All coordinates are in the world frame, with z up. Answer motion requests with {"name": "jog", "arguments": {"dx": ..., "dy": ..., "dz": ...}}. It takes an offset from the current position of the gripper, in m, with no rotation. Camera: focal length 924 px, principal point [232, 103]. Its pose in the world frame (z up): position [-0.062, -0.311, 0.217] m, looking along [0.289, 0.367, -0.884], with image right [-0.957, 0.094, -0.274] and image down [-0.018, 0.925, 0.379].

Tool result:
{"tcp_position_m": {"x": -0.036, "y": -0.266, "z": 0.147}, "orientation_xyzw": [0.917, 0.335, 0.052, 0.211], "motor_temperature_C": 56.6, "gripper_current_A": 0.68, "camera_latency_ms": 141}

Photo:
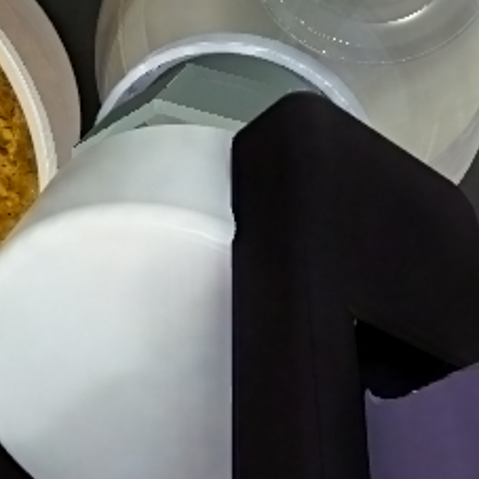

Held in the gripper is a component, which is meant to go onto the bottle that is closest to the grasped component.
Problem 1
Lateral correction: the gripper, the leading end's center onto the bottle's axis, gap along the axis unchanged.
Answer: {"name": "jog", "arguments": {"dx": 0.005, "dy": -0.001, "dz": 0.000}}
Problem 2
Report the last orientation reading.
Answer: [0.917, 0.335, 0.052, 0.211]
